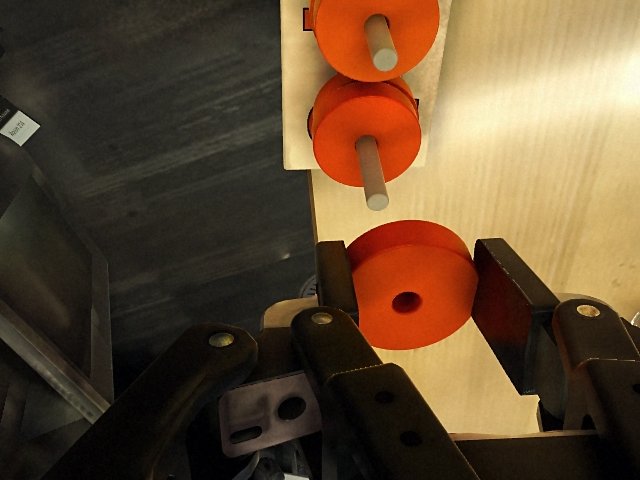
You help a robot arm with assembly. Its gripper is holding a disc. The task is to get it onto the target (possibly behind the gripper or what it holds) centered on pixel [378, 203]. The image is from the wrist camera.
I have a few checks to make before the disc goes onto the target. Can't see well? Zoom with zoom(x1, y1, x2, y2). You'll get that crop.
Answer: zoom(320, 170, 520, 370)
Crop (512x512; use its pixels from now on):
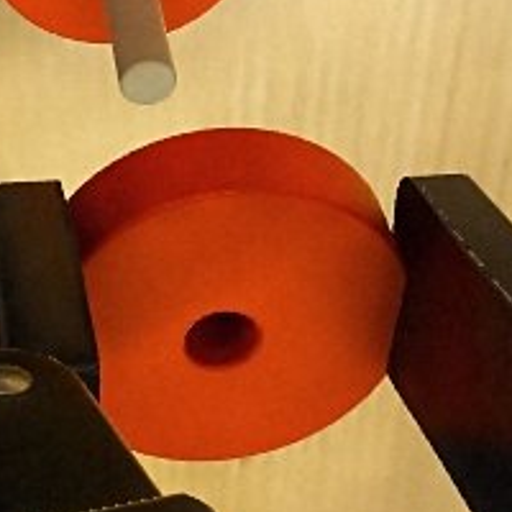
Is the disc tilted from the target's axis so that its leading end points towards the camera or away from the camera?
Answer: away
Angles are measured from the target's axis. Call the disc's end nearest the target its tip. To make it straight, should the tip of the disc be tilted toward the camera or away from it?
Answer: The tip should be tilted 4.2° toward the camera.
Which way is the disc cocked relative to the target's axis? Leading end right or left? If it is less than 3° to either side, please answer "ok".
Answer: ok
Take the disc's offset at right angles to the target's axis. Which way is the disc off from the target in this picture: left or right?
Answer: right
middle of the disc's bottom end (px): (210, 268)
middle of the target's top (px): (148, 85)
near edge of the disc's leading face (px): (180, 130)
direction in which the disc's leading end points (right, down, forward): [-0.07, -0.61, 0.79]
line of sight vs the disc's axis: 42.5°
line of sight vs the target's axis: 39.9°
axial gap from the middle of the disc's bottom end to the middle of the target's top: 31.0 mm
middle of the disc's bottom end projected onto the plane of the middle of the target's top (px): (167, 81)
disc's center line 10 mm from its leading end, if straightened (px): (226, 340)
